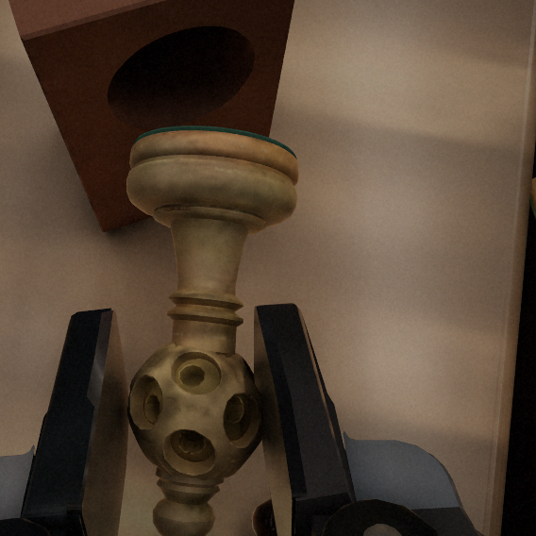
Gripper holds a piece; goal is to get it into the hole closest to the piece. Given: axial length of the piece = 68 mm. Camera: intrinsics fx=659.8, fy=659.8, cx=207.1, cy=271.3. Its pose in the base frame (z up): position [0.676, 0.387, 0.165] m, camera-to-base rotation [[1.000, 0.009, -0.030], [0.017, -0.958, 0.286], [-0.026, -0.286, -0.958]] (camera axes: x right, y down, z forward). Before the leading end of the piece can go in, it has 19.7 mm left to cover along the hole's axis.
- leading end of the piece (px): (215, 153)
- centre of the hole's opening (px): (181, 82)
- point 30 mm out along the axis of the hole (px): (236, 226)
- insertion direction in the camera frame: [-0.33, -0.90, 0.28]
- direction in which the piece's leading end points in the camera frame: [0.08, -0.99, 0.12]
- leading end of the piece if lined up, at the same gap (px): (216, 174)
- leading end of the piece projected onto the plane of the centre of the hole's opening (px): (177, 56)
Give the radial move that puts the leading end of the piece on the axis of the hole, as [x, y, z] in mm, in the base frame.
[0.1, 0.1, -8.2]
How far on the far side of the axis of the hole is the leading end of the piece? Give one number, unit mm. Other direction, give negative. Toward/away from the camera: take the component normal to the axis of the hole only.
-8.1
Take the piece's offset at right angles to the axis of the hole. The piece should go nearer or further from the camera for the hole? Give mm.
Further, 8.1 mm.
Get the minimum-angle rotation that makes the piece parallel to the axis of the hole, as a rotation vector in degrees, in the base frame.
[-9, -3, 24]
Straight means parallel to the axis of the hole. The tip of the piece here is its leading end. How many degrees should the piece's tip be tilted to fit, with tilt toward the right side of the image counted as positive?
-25°
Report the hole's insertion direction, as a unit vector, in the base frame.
[-0.34, 0.94, 0.00]
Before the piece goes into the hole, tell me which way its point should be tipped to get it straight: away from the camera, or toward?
Away
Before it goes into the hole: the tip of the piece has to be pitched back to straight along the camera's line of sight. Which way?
Away from the lens
